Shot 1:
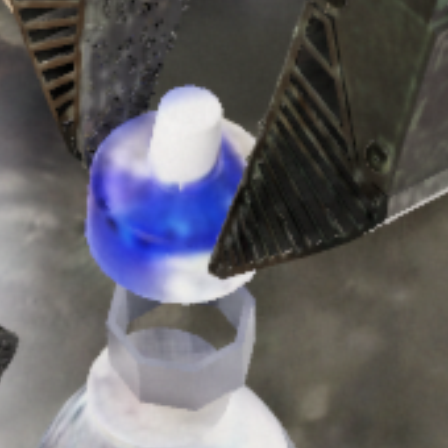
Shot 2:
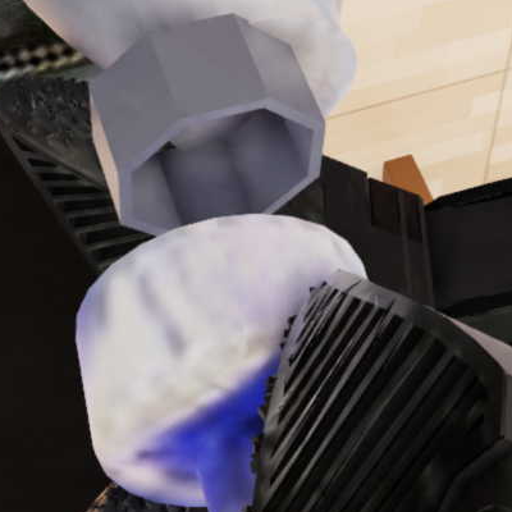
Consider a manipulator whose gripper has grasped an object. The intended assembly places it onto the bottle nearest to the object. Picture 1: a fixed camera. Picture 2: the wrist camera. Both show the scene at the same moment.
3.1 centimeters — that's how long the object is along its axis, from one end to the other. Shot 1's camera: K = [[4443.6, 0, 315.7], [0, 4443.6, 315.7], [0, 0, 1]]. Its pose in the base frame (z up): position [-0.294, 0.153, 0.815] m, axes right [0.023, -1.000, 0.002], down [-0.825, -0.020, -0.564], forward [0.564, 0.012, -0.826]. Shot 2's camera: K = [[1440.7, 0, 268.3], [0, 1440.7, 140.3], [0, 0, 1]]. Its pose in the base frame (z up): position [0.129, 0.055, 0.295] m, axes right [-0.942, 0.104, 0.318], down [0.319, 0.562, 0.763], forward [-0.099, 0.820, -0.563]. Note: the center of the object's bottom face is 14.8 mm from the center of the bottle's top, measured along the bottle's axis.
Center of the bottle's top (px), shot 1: [180, 311]
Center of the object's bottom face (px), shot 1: [177, 234]
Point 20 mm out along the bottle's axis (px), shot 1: [177, 241]
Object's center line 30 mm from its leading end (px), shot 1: [190, 111]
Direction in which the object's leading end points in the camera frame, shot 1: [-0.09, 0.63, 0.77]
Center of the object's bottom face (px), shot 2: [221, 304]
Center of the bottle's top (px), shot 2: [223, 174]
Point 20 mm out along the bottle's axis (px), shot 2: [283, 329]
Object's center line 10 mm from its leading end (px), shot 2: [241, 387]
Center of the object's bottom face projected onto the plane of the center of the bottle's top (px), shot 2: [180, 191]
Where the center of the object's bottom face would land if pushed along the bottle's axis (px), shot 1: [179, 286]

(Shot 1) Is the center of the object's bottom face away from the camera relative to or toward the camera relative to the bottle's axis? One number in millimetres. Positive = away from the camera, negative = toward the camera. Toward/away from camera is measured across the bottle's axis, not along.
5

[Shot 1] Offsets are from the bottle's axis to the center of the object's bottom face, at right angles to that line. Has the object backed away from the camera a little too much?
Yes

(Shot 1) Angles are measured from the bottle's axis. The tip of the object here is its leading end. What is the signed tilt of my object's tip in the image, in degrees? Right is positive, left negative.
-6°

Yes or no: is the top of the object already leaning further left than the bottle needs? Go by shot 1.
no

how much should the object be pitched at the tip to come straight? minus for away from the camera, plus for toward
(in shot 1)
-5°

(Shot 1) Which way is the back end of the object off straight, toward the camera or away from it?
Away from the camera, by 5°.

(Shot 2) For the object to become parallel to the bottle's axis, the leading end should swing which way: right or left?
Left

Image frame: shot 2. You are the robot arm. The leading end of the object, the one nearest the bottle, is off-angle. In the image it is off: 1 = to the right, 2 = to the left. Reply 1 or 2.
1
